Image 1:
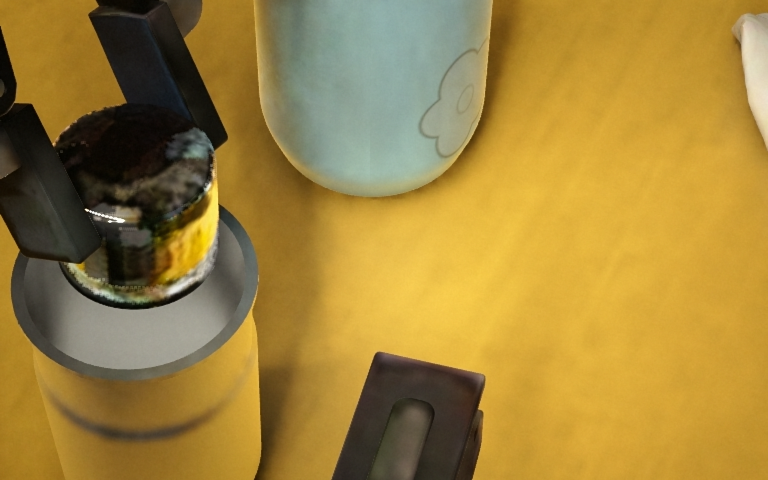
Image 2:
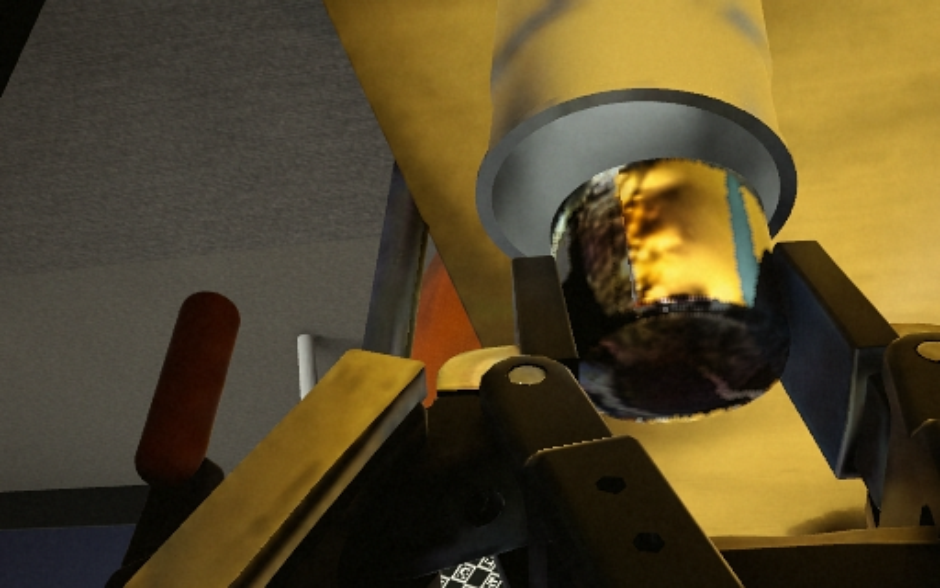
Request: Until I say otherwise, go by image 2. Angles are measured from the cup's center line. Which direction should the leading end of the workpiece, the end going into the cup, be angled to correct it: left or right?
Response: right
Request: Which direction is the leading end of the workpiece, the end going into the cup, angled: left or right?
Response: left
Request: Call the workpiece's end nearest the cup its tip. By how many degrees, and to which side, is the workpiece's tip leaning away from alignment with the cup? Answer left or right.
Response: 3 degrees, left
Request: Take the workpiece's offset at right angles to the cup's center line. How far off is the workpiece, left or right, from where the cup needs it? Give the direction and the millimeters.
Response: 3.8 mm right
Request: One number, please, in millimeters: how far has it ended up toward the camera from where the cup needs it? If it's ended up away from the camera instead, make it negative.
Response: +0.8 mm
